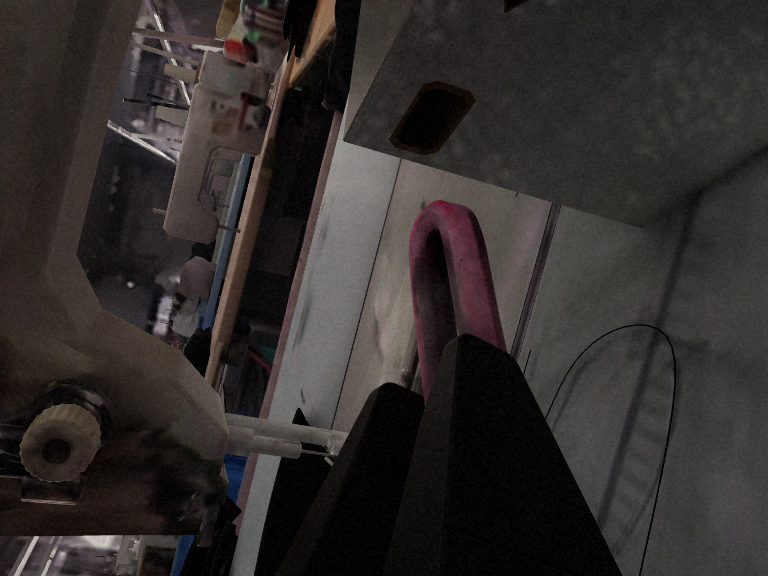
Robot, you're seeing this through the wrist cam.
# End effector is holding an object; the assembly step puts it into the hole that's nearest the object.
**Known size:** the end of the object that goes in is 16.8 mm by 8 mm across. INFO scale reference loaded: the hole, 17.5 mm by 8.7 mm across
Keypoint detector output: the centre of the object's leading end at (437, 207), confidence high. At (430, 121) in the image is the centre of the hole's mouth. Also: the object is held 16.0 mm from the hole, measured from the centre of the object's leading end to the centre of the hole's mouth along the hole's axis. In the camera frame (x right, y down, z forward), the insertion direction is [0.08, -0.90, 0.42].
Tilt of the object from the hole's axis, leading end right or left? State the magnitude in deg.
left, 11 deg
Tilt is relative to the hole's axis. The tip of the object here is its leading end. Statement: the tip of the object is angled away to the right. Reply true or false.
false
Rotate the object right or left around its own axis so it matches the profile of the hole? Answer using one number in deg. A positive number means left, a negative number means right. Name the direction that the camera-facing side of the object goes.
10
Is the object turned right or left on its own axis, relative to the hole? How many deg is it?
right, 10 deg
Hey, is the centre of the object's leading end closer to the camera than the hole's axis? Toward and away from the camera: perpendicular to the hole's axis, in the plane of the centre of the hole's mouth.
no
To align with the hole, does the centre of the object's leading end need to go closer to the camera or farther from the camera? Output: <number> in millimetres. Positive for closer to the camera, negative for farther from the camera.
5.3
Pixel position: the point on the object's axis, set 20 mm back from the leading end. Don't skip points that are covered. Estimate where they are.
(454, 303)
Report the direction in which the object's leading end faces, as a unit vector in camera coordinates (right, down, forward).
[-0.11, -0.90, 0.43]
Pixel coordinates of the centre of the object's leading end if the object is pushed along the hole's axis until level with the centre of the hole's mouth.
(441, 139)
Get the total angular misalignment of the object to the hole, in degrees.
11 deg
